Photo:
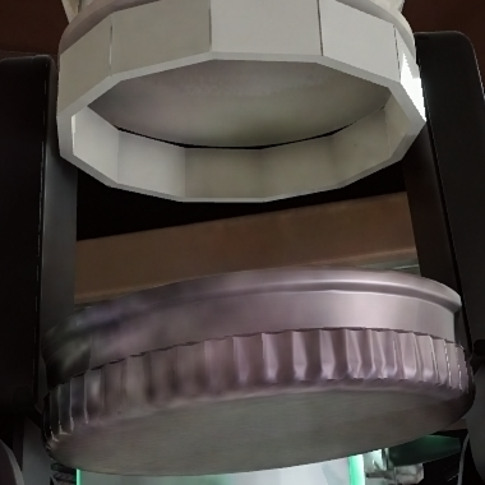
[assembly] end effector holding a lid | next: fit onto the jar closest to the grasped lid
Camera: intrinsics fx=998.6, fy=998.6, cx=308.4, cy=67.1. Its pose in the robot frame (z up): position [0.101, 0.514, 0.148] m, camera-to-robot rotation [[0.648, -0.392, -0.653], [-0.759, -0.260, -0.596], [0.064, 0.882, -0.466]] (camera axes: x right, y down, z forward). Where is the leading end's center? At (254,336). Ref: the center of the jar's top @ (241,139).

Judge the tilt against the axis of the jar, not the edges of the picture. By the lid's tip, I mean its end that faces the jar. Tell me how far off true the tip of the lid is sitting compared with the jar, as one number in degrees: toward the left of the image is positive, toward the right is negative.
3°
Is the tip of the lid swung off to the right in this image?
No.
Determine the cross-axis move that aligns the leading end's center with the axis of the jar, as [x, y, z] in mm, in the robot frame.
[6.7, 6.0, 0.0]
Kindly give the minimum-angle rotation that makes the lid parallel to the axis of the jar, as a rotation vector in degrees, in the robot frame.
[-1, -4, 0]
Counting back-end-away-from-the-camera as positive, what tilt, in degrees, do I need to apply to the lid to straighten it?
2 degrees
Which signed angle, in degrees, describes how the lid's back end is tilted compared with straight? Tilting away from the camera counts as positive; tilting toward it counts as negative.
-2°
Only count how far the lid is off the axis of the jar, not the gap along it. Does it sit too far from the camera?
Yes.
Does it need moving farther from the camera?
No.
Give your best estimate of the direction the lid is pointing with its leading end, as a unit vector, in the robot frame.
[-0.06, 0.02, -1.00]
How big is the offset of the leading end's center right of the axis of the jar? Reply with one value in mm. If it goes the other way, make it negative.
0.6
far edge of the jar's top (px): (244,202)
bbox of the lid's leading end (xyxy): [36, 262, 465, 389]
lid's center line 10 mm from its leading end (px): (264,436)
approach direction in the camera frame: [-0.06, -0.88, 0.47]
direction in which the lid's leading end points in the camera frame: [-0.12, -0.86, 0.49]
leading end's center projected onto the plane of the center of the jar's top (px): (248,171)
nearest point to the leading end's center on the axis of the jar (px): (248,315)
